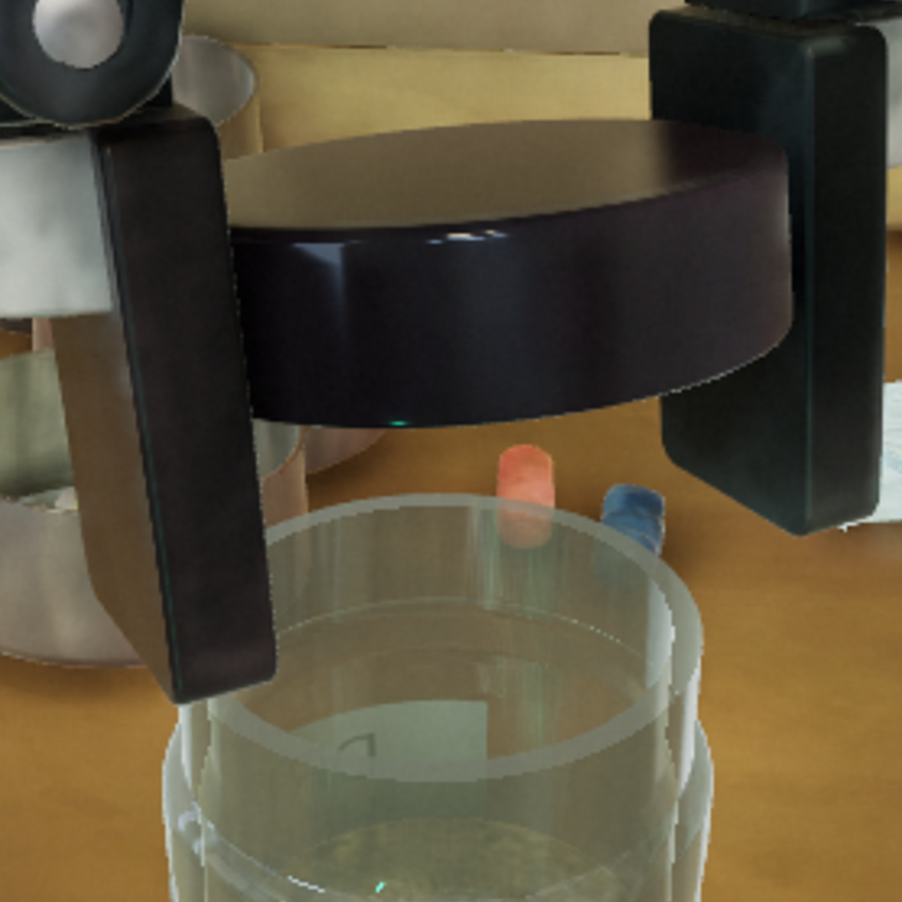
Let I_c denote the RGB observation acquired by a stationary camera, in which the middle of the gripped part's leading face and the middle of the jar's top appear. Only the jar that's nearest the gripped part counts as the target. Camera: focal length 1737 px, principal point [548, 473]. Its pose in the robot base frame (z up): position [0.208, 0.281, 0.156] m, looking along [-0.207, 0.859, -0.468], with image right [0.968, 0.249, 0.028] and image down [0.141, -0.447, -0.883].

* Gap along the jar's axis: 20 mm
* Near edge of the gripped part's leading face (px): [477, 427]
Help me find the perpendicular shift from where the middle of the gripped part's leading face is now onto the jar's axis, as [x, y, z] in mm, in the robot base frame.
[-0.9, -6.6, 0.0]
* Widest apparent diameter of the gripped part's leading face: 629 px
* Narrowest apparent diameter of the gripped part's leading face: 157 px
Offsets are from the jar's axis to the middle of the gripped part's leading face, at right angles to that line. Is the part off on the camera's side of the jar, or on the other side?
the other side
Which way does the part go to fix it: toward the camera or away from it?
Toward the camera, 6 mm.
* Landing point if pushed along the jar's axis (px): [477, 575]
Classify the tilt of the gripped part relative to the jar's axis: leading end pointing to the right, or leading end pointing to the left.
Right
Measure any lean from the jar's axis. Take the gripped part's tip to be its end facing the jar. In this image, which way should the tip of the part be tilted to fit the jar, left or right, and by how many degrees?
Left, 5 degrees
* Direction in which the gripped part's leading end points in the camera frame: [0.07, 0.94, 0.33]
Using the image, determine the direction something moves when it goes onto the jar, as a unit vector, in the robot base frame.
[0.00, 0.00, -1.00]
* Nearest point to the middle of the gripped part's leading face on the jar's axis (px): [439, 369]
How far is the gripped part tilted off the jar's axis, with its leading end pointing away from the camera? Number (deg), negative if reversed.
-9
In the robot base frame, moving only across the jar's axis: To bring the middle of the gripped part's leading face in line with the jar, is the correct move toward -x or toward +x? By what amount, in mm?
1 mm -x
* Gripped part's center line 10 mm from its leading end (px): [467, 194]
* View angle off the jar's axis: 57°
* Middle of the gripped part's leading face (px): [480, 334]
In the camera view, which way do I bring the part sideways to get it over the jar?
To the left
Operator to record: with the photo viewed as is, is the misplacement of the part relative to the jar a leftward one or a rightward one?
Rightward
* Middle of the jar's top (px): [440, 618]
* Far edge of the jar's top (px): [443, 492]
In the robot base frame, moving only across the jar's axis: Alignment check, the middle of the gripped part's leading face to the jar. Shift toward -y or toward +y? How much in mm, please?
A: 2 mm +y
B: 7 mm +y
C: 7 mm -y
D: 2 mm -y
C
